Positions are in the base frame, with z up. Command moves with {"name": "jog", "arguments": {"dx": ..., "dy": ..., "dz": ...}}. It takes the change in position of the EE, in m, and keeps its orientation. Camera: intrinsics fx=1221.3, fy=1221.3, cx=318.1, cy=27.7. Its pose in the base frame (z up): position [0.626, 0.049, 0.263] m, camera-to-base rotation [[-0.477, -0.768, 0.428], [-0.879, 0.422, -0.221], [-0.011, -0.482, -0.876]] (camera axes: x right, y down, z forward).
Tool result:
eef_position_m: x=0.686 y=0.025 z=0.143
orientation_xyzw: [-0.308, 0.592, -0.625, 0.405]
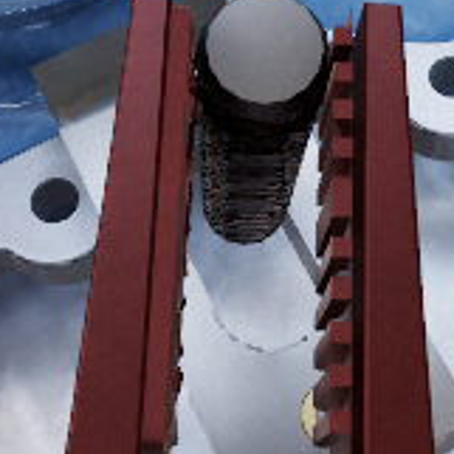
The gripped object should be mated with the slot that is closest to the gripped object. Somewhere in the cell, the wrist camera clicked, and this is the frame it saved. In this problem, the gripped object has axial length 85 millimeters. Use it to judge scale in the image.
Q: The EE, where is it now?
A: x=0.686 y=0.025 z=0.143
